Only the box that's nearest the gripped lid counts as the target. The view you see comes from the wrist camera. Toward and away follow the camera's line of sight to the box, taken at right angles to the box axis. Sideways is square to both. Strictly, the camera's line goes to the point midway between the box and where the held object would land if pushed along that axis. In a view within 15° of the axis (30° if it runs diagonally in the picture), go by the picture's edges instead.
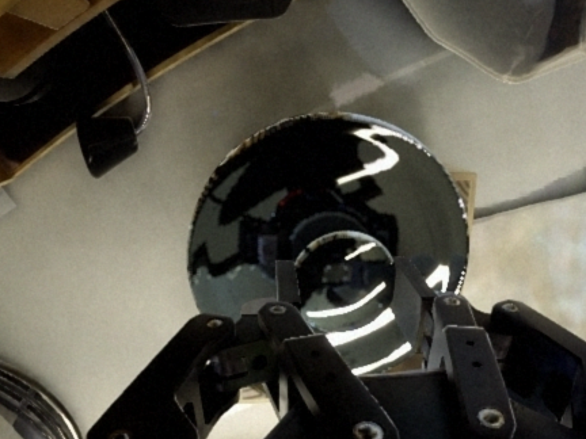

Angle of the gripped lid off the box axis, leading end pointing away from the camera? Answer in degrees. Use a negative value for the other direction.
2
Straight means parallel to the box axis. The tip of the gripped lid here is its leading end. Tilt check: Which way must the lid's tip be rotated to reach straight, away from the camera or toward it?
The tip must be rotated 2° toward the camera.
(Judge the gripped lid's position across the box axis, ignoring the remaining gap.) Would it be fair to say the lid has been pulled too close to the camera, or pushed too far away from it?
pulled
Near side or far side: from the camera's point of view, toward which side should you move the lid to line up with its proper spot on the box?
Far side
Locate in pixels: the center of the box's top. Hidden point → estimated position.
(353, 297)
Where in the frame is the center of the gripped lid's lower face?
(329, 253)
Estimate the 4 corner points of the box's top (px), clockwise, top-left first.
(217, 176), (478, 172), (448, 385), (235, 405)
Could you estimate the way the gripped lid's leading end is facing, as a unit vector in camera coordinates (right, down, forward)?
[-0.01, -0.36, 0.93]
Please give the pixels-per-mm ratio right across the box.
1.9
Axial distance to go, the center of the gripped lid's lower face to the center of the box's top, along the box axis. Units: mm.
14.5 mm
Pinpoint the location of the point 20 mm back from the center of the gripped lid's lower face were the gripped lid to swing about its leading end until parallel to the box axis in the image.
(338, 268)
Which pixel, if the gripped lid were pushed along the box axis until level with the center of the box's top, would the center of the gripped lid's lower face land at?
(324, 243)
